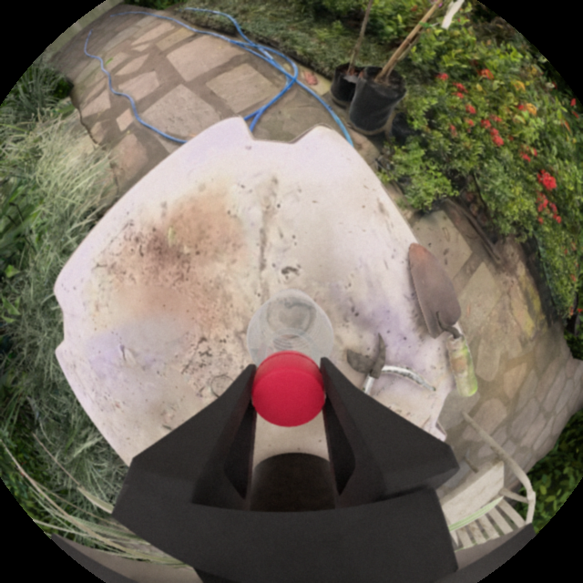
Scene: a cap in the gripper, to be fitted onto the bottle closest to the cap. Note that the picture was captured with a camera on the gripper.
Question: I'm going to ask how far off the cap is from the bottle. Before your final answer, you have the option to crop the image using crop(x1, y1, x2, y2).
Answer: crop(220, 320, 330, 430)
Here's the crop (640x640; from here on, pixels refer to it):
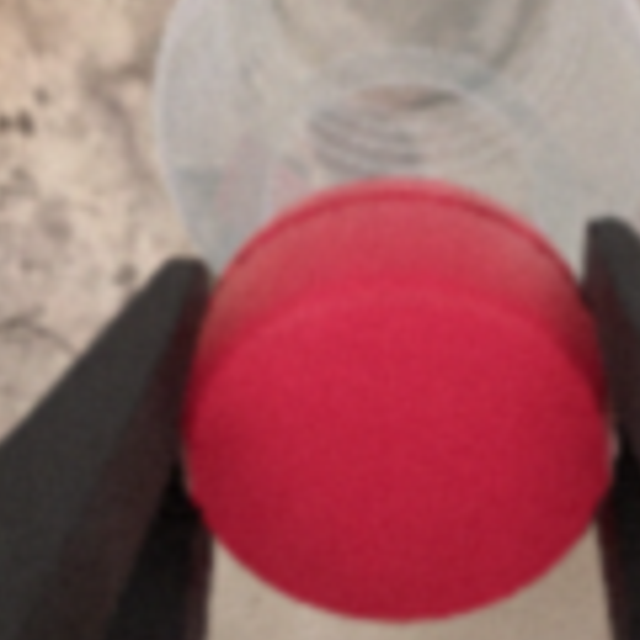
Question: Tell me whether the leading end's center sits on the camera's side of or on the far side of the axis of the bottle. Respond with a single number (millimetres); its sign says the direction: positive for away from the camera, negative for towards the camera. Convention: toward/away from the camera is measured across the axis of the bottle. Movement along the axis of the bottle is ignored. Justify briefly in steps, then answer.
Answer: Leading end at (398, 351), bottle at (400, 279)
Gap along the axis ≈ 3.2 mm
Pushed straight on, it lands at (399, 336)
Its miss has a component of 56.8 px away from the camera
Scale that way ≈ 10.79 px/mm
Offset = 56.8 / 10.79 = 5.3 mm
Answer: 5.3
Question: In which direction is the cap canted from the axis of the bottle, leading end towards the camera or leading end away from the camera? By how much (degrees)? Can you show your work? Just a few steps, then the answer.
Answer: If it were straight, the cap would be seen about 24° from end-on
It's seen about 29° from end-on
Its tail end leans 29 - 24 = 5° away from the camera, so its leading end points towards the camera
Answer: towards, 5 degrees
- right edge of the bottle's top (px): (552, 283)
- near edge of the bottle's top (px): (406, 136)
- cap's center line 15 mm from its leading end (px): (397, 449)
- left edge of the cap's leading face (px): (204, 342)
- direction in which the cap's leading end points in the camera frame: [-0.01, -0.13, 0.99]
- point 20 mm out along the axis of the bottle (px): (396, 381)
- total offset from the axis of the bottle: 5.3 mm
